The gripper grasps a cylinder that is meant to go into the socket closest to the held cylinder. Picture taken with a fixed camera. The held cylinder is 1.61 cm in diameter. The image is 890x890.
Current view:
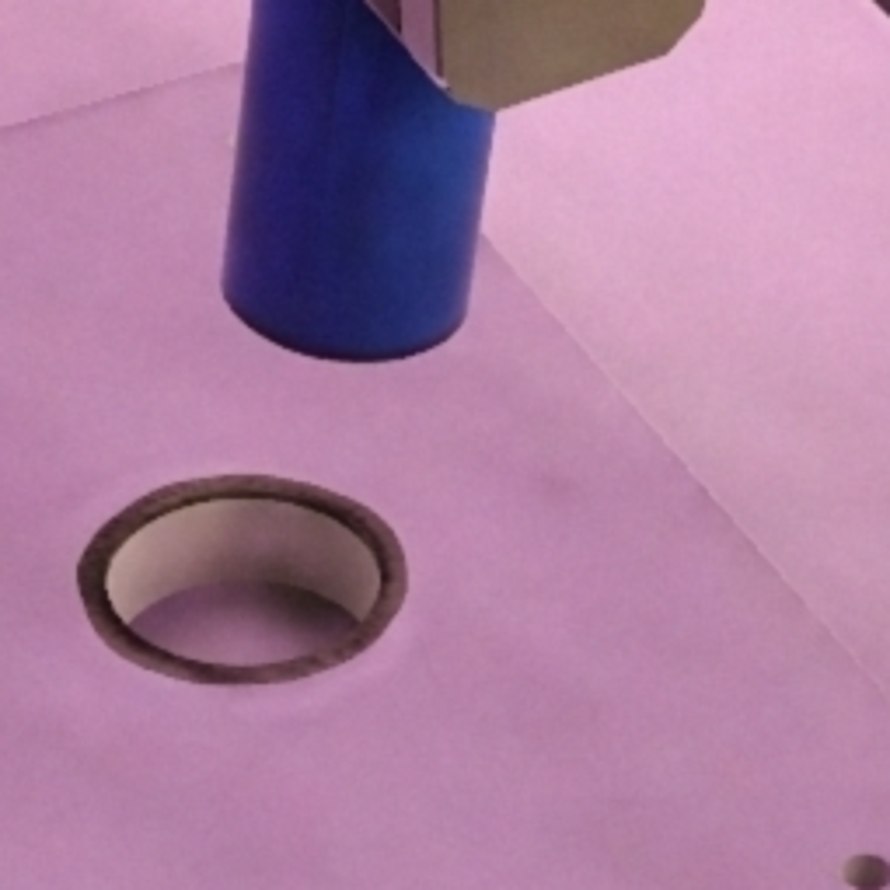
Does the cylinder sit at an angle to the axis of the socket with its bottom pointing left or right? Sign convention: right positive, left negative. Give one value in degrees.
-6
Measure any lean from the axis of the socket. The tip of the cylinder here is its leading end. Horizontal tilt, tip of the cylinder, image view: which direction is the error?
Left
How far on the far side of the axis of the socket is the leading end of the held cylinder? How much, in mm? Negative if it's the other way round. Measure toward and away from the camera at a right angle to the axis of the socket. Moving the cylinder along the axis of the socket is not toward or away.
-8.1
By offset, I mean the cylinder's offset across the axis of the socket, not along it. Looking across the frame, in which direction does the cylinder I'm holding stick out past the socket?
To the right.
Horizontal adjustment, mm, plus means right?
-6.7 mm
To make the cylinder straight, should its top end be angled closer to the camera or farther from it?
It should be angled closer to the camera.
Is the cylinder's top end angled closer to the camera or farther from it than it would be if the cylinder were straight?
It's angled farther from the camera.
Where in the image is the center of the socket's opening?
[243, 576]
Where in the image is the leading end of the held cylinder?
[344, 297]
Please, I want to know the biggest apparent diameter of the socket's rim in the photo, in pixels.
275 px
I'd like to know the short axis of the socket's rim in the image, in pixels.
175 px
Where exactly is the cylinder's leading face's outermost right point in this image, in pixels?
[470, 308]
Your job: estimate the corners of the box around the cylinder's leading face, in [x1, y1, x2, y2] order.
[219, 228, 467, 368]
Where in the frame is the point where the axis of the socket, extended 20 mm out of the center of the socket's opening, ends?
[240, 340]
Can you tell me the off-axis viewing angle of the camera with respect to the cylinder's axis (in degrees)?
57°
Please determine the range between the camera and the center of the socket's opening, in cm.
38.0 cm
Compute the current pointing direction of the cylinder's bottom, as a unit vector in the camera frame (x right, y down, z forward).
[-0.10, 0.82, 0.56]
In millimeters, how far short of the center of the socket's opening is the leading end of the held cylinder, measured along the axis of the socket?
29.5 mm
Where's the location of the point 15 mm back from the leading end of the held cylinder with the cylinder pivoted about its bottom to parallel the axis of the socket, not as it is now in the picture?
[345, 102]
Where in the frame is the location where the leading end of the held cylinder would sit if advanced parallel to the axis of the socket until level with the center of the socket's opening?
[344, 652]
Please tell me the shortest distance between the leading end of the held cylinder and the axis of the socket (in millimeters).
10.5 mm
